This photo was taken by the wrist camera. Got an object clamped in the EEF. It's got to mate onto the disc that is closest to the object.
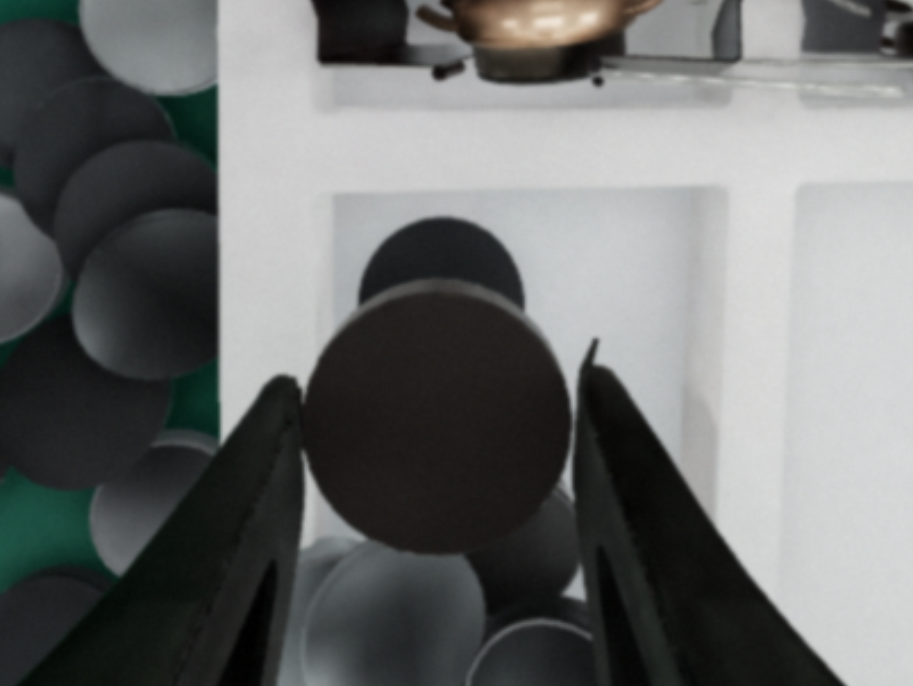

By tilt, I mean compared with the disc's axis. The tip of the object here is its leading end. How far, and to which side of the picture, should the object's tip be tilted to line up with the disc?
5° to the left
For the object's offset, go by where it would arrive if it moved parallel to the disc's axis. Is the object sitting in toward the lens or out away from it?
in
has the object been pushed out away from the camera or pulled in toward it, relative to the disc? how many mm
pulled in toward the camera, 13.4 mm
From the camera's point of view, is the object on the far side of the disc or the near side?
The near side
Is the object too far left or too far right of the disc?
left
